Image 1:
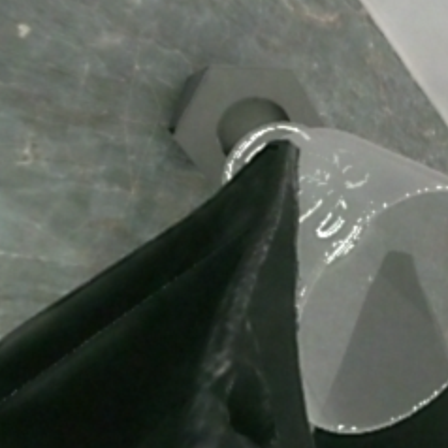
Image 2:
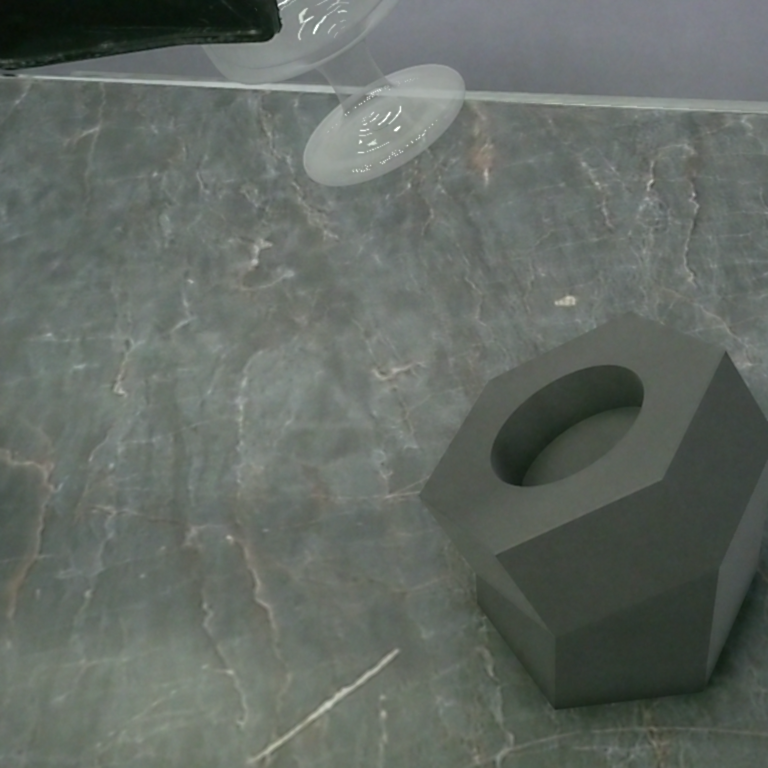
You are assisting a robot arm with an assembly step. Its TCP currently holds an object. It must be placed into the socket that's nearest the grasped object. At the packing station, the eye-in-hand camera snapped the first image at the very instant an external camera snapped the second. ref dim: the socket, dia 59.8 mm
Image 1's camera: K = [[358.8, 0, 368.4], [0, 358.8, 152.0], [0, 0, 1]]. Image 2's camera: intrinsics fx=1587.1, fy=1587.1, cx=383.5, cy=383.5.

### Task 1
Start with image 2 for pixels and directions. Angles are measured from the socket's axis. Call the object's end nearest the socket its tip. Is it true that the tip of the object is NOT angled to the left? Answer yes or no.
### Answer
no
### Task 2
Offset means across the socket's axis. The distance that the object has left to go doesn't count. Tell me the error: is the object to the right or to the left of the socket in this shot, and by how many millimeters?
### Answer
To the right, 4.5 millimeters
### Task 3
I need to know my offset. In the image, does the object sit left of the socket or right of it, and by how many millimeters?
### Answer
Right of it, 4.5 mm
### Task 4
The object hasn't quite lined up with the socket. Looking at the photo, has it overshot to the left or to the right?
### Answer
It has overshot to the right.
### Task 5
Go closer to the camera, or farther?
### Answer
Closer.
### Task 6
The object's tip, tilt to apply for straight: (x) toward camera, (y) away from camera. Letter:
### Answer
x
